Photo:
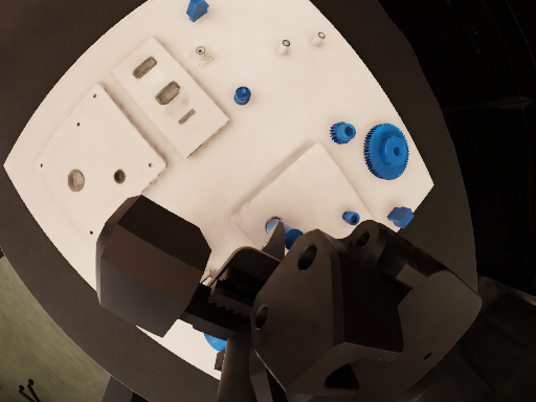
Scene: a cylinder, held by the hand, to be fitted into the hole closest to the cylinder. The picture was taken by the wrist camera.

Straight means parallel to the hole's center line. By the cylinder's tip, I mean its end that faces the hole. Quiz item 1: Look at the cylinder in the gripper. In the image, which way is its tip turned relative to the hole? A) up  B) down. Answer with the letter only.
B

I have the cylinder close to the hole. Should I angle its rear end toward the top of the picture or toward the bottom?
Bottom

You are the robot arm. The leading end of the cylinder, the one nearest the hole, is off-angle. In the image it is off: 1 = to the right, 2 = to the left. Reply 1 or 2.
2

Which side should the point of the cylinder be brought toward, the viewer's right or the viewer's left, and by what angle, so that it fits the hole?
The viewer's right, 2°

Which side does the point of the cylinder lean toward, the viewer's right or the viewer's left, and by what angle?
The viewer's left, 2°
